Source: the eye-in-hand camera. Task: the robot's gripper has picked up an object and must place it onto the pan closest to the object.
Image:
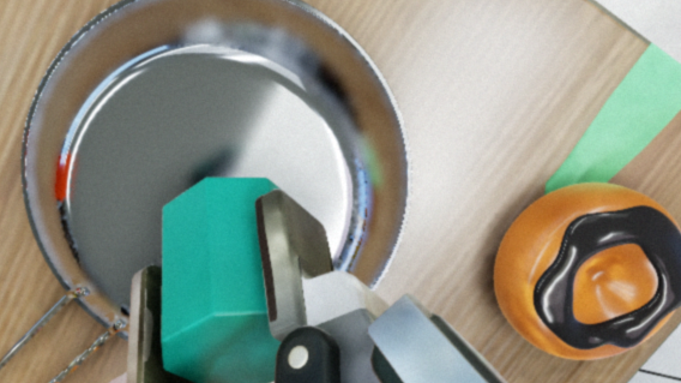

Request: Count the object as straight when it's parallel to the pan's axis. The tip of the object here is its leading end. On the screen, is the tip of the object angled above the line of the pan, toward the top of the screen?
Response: Yes
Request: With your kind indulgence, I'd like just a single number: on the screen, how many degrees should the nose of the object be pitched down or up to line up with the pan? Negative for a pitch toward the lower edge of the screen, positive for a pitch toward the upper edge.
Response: -35°
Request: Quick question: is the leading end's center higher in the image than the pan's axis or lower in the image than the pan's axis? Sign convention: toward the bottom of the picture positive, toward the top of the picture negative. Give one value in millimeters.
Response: 1.4
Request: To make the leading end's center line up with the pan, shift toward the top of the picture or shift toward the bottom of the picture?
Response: up
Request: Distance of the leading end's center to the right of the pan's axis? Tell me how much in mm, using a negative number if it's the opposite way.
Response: 7.2
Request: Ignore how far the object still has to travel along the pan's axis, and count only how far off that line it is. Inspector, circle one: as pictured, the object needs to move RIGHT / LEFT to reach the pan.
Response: Left
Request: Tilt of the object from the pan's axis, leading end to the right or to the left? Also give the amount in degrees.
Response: 6° left
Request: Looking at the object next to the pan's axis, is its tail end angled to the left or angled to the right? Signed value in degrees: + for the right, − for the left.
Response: 6
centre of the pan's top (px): x=212, y=204
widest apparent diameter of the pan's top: 298 px
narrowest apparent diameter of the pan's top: 284 px
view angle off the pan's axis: 14°
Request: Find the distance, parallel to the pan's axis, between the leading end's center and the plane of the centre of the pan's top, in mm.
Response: Unclear when looking along the axis: roughly 4 to 22 mm. A side view would settle it.
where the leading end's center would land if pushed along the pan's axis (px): x=235, y=209
